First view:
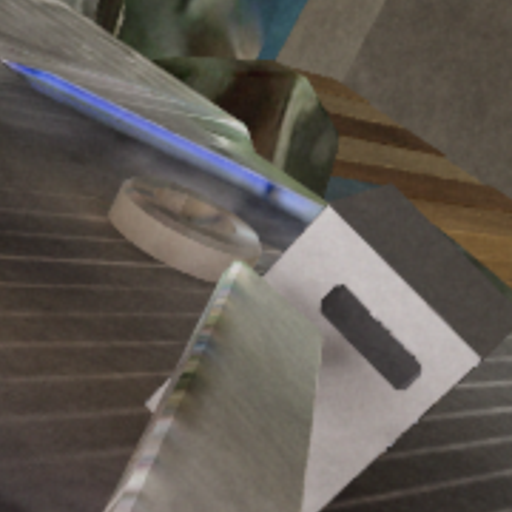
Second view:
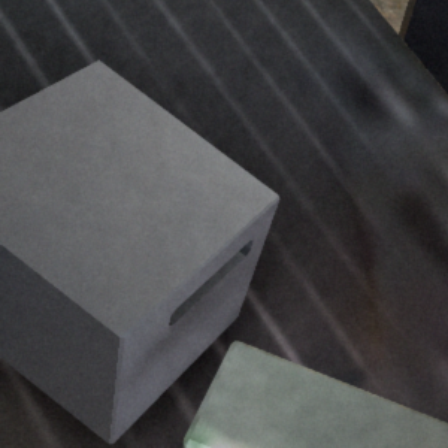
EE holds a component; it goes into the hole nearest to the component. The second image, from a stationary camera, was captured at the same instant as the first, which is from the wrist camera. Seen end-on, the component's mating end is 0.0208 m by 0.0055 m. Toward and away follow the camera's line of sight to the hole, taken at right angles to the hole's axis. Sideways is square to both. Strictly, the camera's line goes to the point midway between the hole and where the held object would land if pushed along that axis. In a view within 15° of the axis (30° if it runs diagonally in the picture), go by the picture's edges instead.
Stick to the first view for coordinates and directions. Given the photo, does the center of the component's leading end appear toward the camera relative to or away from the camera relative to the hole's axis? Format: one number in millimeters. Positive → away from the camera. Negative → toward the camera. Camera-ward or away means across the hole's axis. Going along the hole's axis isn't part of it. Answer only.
8
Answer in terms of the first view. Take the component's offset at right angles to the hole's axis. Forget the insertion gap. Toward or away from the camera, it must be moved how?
Toward the camera
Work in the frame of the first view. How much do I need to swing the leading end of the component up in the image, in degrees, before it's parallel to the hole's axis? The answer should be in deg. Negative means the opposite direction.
-11
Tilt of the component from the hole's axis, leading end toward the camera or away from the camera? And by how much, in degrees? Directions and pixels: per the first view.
10 degrees away
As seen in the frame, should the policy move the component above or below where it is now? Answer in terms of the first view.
Below
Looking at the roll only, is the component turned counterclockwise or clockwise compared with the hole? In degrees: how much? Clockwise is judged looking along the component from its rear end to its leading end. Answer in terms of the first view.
1 degree clockwise
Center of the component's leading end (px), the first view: (273, 305)
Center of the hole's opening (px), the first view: (370, 337)
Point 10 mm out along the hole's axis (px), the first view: (355, 347)
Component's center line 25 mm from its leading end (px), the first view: (263, 343)
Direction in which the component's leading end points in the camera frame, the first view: [0.18, -0.39, 0.90]
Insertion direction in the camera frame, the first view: [0.43, -0.29, 0.86]
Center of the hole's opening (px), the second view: (213, 280)
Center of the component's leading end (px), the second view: (206, 390)
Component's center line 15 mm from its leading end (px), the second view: (284, 421)
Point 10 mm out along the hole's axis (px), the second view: (254, 312)
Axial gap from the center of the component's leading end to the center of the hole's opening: 13 mm
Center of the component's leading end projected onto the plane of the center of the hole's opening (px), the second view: (150, 347)
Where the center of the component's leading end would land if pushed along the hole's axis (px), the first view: (296, 295)
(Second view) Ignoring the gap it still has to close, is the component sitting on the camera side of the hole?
Yes
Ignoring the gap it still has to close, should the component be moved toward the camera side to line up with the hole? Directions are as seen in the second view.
No
